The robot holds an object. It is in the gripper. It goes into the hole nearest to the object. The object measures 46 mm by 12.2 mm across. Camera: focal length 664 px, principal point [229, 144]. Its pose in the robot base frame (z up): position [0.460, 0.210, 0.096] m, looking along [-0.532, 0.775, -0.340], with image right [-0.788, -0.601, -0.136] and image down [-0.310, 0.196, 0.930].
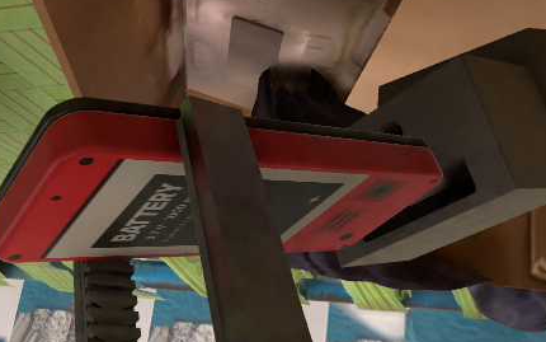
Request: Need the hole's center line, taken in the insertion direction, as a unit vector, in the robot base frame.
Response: [-0.96, 0.01, -0.28]
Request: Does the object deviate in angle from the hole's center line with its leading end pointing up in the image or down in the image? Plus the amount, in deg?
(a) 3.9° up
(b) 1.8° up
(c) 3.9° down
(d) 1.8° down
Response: d
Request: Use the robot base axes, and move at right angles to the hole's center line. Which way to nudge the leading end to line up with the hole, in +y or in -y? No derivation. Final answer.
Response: +y
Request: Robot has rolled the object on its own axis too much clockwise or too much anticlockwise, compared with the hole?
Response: anticlockwise
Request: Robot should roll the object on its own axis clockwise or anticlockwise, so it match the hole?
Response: clockwise
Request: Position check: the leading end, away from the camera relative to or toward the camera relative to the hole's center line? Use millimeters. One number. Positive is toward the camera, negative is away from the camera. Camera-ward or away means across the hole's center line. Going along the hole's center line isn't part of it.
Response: 6
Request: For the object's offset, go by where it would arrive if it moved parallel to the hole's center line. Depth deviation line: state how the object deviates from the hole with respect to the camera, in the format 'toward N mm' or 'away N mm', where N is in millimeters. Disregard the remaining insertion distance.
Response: toward 6 mm
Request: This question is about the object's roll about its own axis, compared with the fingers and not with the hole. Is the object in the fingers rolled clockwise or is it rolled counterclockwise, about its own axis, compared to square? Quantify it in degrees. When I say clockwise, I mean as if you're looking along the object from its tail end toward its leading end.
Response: clockwise, 3.4°
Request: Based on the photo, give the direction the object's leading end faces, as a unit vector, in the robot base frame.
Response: [-0.97, 0.01, -0.25]
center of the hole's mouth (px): [409, 200]
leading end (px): [387, 198]
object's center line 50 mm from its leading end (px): [259, 194]
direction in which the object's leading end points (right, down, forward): [0.79, 0.07, 0.61]
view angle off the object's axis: 38.9°
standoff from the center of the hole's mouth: 19 mm
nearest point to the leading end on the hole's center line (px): [371, 201]
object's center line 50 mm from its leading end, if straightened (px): [259, 200]
